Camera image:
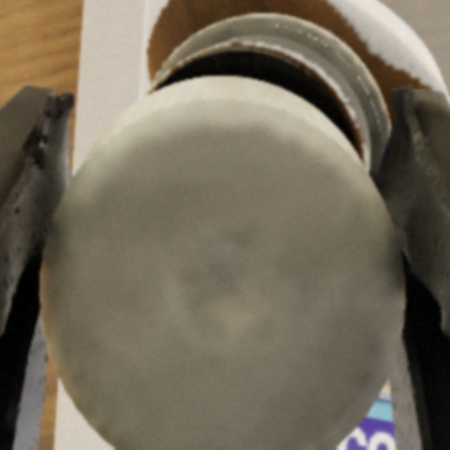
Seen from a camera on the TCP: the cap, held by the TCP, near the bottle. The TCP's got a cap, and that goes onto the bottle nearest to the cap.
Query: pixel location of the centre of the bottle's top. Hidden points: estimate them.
[241, 169]
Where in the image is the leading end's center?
[222, 238]
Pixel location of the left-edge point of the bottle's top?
[123, 164]
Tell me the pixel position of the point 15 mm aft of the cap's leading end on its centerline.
[221, 291]
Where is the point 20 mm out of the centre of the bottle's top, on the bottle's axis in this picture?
[198, 220]
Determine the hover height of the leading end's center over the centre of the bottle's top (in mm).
6.4 mm
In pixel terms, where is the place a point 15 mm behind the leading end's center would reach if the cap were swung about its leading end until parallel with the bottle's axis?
[186, 290]
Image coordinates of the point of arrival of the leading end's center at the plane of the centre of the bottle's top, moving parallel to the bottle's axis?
[235, 221]
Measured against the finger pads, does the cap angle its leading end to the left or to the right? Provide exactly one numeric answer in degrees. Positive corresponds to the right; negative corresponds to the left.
1
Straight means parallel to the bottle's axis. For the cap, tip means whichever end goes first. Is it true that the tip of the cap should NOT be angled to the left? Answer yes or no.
yes
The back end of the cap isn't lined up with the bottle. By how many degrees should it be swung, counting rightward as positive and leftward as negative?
-11°
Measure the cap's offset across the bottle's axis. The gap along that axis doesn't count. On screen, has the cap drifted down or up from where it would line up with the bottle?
Down
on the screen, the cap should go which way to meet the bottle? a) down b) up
b
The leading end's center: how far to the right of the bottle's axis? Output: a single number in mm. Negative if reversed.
-0.6
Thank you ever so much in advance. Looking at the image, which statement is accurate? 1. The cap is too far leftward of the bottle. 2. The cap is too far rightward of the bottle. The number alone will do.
1
